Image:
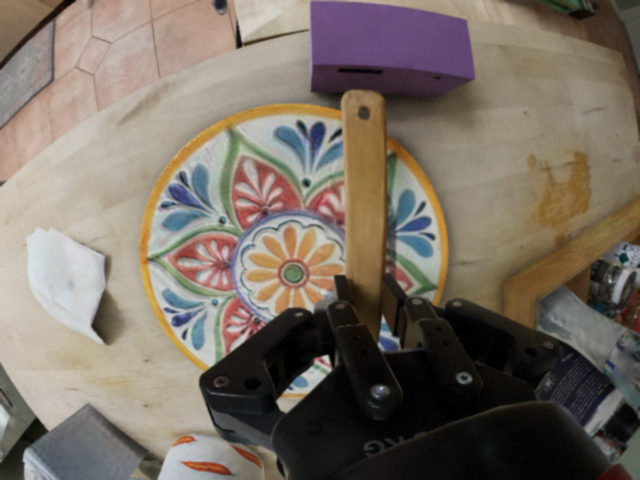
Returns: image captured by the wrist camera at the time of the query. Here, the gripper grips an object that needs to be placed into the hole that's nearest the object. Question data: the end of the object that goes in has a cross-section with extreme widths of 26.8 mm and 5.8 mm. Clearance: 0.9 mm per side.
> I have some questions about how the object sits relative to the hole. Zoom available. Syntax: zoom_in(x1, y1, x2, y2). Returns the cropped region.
zoom_in(280, 50, 510, 280)
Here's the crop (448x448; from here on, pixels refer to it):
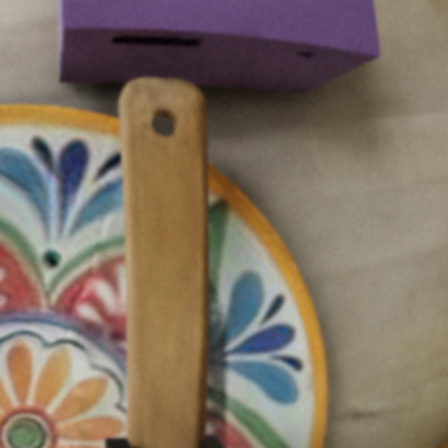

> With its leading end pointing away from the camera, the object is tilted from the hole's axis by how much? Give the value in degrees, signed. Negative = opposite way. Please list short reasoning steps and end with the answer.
If it were straight, the object would be seen about 74° from end-on
It's seen about 66° from end-on
Its rear end leans 74 - 66 = 8° towards the camera, so its leading end points away from the camera
=> 8

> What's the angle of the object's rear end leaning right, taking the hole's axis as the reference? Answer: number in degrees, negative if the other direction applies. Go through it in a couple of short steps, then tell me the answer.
Leading end at (161, 81)
50 mm back along its center line: (164, 237)
If it were straight, that would be at (166, 238)
The difference has a component of 1.9 px left
At about 3.31 px/mm, that's 1.9 / 3.31 = 0.6 mm
Its rear end leans asin(0.6 / 50) = 1° that way, so its leading end points right
=> -1

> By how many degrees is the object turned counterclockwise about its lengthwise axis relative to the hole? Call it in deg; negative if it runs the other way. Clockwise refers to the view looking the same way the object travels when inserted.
2

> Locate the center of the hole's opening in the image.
(157, 40)

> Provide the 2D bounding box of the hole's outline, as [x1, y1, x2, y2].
[111, 35, 204, 46]

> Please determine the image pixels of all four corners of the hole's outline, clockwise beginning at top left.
(113, 35), (204, 39), (198, 46), (111, 43)

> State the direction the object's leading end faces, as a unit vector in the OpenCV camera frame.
[0.00, -0.99, -0.10]

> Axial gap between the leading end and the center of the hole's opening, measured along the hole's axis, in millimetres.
14.9 mm

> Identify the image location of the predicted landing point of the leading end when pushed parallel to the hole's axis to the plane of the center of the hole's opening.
(158, 38)

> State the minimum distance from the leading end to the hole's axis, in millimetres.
2.7 mm

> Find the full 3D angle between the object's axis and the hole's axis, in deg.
8 degrees
